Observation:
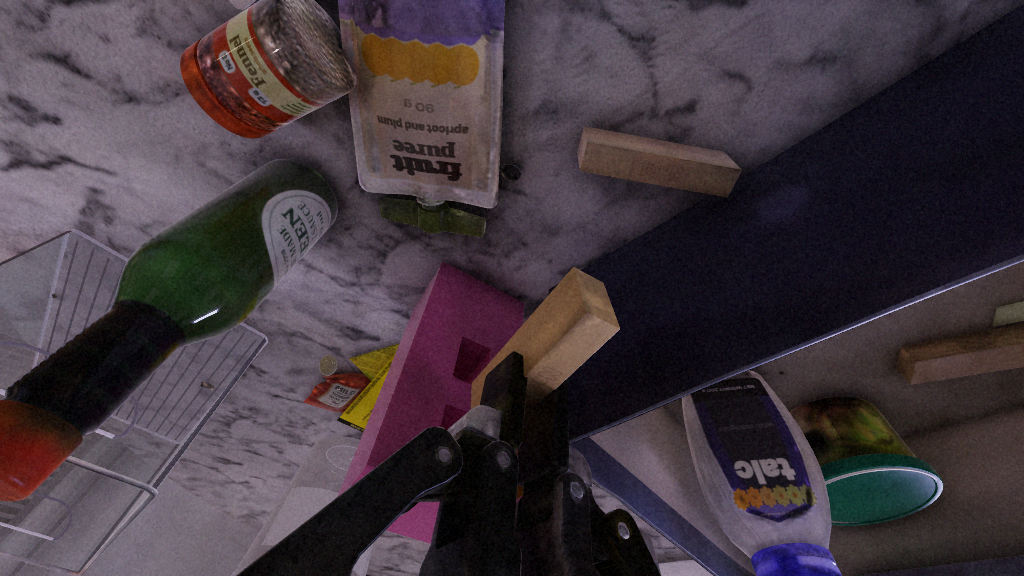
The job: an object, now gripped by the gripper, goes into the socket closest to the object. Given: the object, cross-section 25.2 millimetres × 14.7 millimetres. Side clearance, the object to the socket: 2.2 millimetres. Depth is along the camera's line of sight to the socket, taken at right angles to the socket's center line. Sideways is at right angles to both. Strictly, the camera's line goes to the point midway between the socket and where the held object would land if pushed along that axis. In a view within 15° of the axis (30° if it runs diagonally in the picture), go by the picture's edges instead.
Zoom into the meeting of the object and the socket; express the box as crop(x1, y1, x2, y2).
crop(380, 280, 660, 560)
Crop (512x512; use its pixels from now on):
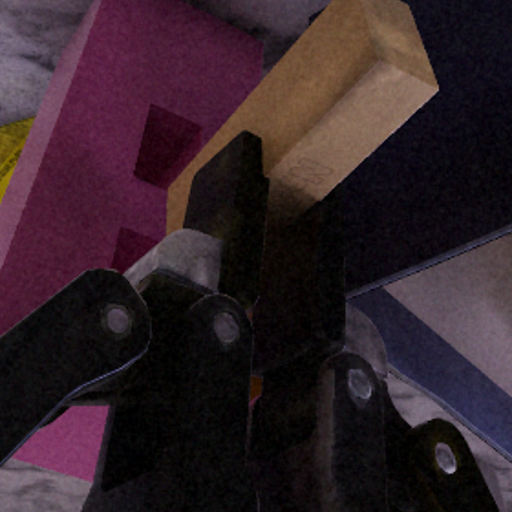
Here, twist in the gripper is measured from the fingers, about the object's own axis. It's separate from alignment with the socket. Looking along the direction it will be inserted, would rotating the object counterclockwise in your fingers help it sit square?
No
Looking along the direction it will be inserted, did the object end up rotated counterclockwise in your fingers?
Yes
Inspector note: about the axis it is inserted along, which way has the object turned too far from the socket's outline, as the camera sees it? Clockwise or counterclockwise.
counterclockwise
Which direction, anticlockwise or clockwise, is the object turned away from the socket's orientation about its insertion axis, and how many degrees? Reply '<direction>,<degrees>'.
anticlockwise,5.7
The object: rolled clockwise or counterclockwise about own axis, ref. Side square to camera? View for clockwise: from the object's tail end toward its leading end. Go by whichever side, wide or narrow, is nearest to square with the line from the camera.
Counterclockwise
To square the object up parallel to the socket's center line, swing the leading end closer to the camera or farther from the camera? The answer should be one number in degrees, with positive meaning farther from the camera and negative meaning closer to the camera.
4.0
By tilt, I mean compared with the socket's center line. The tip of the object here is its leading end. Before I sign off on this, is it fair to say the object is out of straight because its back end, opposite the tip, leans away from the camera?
Yes
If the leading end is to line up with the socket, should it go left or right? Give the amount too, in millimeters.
Left, 0.3 mm
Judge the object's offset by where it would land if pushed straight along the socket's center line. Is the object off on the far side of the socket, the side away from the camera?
Yes
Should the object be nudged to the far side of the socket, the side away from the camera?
No
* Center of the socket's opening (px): [142, 288]
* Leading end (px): [191, 239]
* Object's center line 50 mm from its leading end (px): [315, 111]
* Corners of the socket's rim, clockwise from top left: [120, 225], [183, 251], [167, 358], [95, 332]
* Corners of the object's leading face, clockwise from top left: [166, 187], [217, 206], [219, 296], [162, 278]
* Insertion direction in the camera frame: [-0.51, 0.66, 0.56]
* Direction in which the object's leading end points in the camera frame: [-0.54, 0.68, 0.50]
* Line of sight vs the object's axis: 45.1°
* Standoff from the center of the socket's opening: 21.9 mm
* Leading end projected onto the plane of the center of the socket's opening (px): [151, 281]
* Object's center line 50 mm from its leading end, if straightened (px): [309, 119]
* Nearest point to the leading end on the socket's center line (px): [183, 247]
